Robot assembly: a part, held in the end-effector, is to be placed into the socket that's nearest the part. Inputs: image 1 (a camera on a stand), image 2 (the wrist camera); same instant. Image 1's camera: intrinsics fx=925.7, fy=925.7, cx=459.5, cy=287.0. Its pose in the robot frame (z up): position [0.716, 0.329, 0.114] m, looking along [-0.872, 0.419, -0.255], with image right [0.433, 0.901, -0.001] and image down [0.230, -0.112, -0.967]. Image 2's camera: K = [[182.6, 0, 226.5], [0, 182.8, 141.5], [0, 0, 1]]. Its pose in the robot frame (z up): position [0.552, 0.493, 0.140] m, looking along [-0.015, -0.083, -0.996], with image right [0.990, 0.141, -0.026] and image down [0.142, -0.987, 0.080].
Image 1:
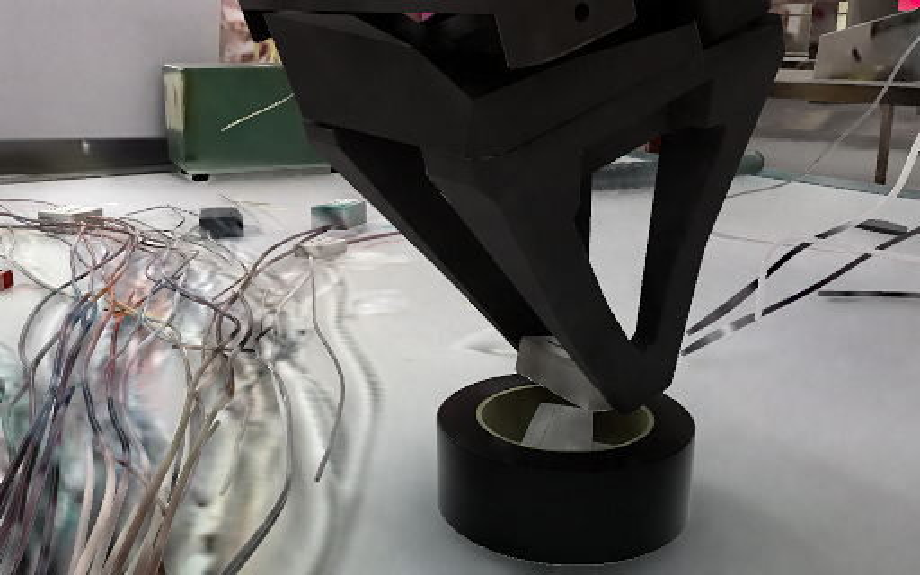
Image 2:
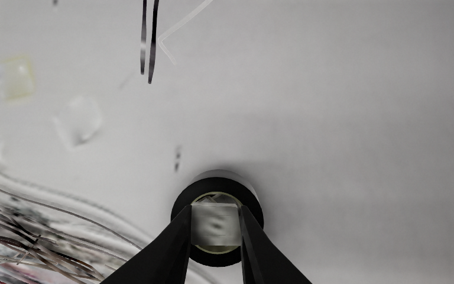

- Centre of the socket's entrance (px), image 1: x=564, y=414
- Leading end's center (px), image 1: x=581, y=389
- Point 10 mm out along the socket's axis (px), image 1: x=565, y=372
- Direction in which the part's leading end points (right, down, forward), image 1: [-0.19, 0.97, 0.17]
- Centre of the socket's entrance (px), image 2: x=216, y=223
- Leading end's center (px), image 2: x=216, y=220
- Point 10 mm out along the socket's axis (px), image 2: x=215, y=232
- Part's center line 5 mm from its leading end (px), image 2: x=216, y=223
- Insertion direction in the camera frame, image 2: [0.03, -0.08, 1.00]
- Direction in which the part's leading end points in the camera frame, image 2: [-0.01, 0.13, 0.99]
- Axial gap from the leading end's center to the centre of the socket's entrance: 0.0051 m
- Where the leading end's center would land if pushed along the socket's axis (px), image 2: x=217, y=216
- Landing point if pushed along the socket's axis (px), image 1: x=580, y=410
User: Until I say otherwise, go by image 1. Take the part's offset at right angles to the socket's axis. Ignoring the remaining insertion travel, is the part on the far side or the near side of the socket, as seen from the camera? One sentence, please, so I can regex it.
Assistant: It is on the far side.
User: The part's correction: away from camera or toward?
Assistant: Toward the camera.
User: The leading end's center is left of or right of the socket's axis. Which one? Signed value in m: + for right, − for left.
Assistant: 0.0037
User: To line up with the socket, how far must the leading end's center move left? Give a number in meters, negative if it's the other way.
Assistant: 0.0037
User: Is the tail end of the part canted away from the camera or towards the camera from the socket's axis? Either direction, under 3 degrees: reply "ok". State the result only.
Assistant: Away
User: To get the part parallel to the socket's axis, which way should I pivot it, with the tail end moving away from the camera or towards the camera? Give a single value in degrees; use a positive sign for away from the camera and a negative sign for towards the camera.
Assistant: -6
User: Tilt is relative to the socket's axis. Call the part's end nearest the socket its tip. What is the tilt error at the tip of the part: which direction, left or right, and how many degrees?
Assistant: Left, 10°
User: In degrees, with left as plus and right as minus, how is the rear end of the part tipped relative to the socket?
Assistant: -10°
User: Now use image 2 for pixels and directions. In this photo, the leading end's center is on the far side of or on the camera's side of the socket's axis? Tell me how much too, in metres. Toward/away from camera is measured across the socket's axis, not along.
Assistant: Camera's side, 0.0045 m
